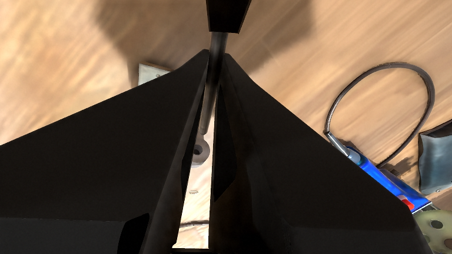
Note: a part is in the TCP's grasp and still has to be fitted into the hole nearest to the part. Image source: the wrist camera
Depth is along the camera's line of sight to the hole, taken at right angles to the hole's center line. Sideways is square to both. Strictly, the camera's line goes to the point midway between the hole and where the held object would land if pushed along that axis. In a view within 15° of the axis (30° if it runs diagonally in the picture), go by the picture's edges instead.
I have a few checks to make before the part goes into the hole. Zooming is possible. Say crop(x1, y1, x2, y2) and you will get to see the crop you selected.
crop(140, 80, 240, 180)
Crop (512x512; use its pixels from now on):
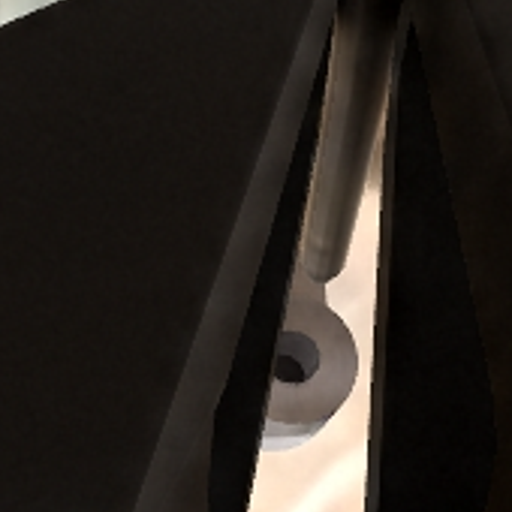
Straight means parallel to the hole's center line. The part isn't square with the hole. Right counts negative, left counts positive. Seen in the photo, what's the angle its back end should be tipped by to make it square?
-10°
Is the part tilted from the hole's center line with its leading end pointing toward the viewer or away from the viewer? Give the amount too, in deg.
Toward, 1°
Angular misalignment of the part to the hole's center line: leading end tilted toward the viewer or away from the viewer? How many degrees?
Toward, 1°
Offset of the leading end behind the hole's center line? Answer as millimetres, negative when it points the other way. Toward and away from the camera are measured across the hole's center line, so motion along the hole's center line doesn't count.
8.0
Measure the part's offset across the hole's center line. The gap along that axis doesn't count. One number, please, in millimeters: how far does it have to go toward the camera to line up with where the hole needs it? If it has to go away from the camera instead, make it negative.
+8.0 mm
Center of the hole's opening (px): (292, 356)
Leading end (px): (319, 277)
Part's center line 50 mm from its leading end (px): (357, 38)
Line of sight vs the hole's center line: 22°
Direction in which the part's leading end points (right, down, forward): [-0.19, 0.53, 0.83]
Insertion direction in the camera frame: [-0.34, 0.44, 0.83]
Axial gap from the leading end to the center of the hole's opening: 13.2 mm
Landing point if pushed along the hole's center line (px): (301, 309)
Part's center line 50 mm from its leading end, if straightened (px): (428, 82)
